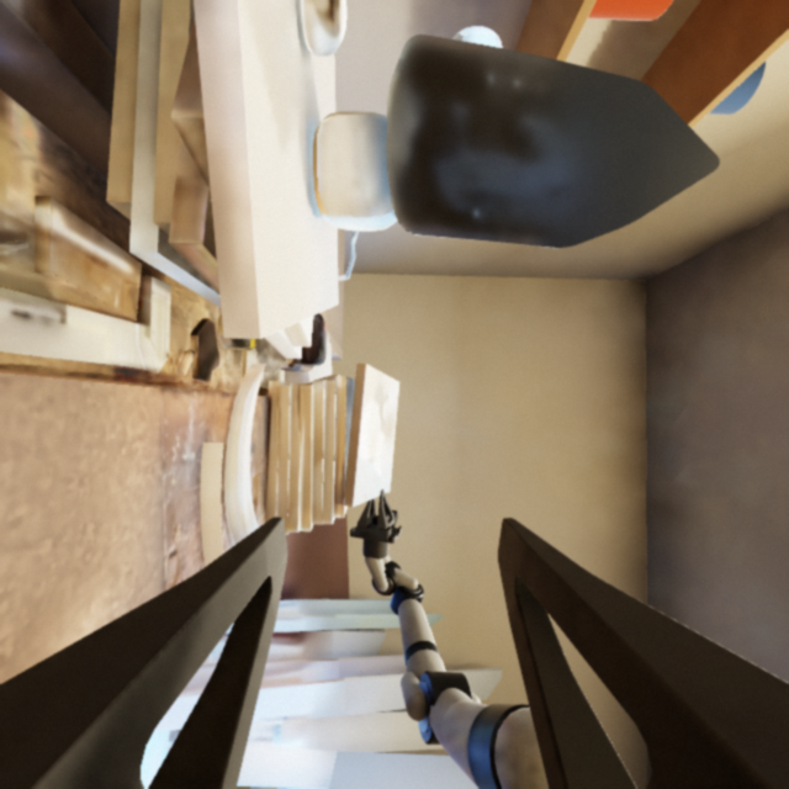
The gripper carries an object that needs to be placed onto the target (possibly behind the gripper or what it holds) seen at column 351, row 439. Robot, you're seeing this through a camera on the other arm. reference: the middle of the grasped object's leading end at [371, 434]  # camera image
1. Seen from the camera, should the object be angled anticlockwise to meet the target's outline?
Yes
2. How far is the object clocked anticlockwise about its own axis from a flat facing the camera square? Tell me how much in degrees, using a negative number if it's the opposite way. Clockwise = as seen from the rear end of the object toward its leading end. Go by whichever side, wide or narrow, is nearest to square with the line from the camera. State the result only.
1
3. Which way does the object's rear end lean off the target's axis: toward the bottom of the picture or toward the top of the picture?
down
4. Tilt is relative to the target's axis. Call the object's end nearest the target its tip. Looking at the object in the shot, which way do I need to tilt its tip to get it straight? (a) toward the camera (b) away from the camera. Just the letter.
a
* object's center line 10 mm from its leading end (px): [375, 435]
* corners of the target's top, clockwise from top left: [346, 375], [356, 380], [354, 487], [343, 518]
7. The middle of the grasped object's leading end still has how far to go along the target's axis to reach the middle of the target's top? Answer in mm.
Unclear at this size: probably 0 to 56 mm. A closer look would help.
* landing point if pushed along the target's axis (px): [351, 434]
